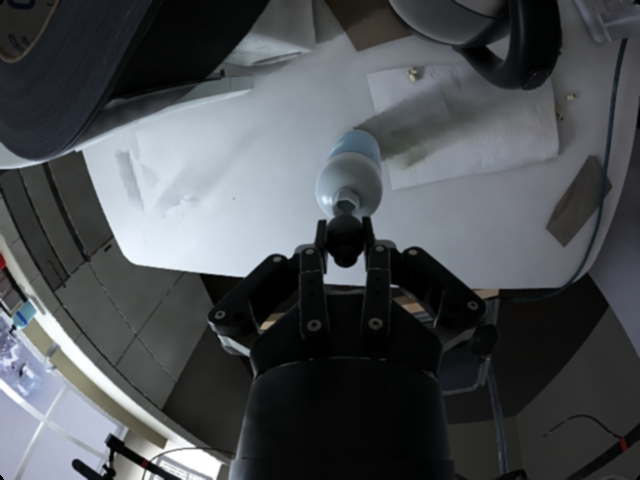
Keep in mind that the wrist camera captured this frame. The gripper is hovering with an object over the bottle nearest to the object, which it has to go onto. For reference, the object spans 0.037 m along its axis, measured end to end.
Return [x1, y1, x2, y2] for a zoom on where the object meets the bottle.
[280, 170, 380, 270]
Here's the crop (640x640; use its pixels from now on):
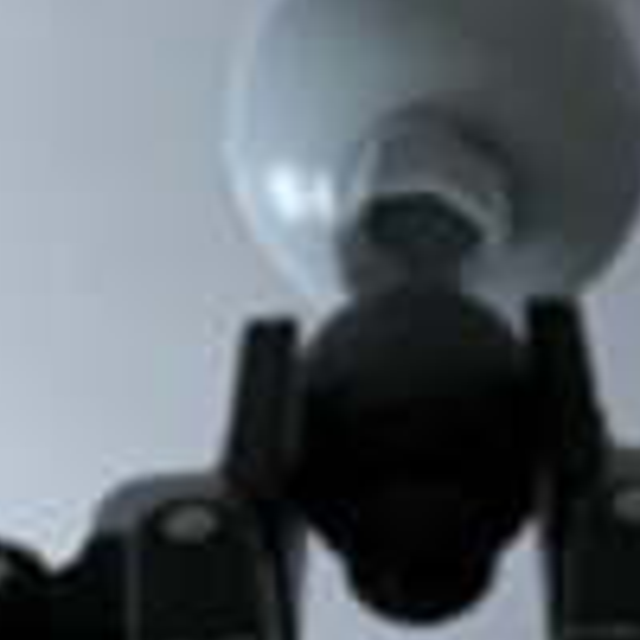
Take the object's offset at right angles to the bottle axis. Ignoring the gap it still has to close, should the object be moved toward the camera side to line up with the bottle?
Yes
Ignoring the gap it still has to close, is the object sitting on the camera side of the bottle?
No
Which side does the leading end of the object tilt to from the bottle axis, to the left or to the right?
Left
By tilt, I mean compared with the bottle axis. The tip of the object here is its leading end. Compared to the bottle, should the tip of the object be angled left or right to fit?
Right.
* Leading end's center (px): (416, 382)
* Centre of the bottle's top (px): (415, 257)
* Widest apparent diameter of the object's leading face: 236 px
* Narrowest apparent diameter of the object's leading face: 199 px
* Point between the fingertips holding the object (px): (415, 381)
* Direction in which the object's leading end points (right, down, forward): [0.06, -0.56, 0.83]
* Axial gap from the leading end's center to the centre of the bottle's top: 23.1 mm
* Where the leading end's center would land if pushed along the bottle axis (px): (433, 289)
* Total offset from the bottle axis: 5.1 mm
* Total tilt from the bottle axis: 6 degrees
